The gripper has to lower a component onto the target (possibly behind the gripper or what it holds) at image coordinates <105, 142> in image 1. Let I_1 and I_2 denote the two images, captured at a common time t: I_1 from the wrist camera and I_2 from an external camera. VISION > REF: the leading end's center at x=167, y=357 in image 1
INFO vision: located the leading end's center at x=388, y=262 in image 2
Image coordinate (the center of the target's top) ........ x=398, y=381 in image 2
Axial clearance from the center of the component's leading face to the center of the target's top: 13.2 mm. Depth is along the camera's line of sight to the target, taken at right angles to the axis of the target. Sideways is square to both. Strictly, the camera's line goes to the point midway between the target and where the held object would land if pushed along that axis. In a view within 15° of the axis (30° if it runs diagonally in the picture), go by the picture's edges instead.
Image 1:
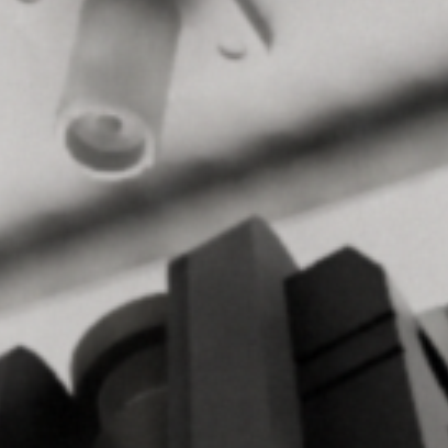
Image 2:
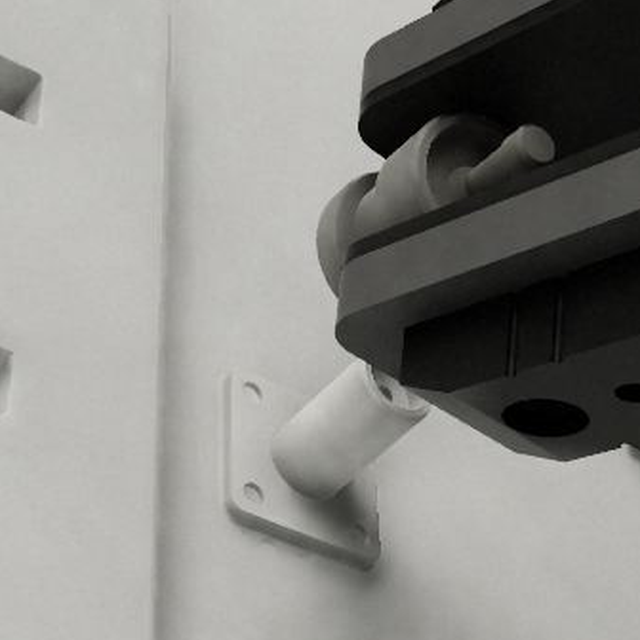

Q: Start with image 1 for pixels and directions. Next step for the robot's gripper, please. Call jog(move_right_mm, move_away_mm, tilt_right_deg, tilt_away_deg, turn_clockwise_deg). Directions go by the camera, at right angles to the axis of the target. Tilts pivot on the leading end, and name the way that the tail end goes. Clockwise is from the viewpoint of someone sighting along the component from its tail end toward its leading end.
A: jog(-7.5, -8.2, -15, 5, 0)
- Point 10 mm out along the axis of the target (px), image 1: x=85, y=234
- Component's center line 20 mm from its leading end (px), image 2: x=522, y=156
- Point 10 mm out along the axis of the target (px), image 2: x=465, y=322
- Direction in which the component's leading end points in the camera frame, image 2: [-0.44, 0.38, 0.81]
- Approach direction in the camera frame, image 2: [-0.54, 0.55, 0.64]
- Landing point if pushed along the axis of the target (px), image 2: x=301, y=345
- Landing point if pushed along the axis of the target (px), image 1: x=186, y=234
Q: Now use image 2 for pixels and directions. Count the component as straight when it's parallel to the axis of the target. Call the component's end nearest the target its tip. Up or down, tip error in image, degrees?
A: Up 4°
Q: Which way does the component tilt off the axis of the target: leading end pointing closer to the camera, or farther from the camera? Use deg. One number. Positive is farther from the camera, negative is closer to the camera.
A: 15
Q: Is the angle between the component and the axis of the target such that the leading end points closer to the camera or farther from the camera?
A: Farther
